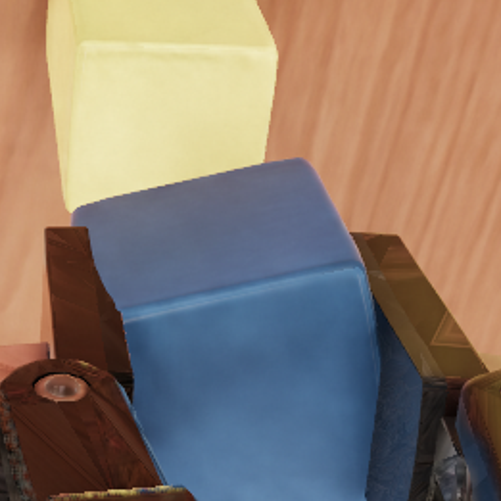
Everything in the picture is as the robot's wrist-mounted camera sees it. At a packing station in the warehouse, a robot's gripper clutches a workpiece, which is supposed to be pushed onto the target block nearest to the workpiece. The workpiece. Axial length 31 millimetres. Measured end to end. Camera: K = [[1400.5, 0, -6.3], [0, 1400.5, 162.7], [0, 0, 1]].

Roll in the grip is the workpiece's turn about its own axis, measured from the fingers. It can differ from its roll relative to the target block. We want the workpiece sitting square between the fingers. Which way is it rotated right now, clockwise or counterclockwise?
Right now it's rotated counterclockwise, by 15°.
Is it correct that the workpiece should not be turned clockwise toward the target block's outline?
No
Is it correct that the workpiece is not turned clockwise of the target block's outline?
Yes
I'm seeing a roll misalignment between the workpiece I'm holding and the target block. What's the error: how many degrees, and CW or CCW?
16° CCW
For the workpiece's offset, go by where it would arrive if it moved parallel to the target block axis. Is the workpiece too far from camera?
Yes
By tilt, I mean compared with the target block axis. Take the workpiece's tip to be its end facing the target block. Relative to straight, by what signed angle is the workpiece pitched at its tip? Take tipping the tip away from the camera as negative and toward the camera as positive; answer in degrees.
-8°
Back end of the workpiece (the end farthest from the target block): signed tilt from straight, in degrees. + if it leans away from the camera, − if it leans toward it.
-8°
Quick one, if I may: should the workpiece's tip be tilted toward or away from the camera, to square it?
Toward
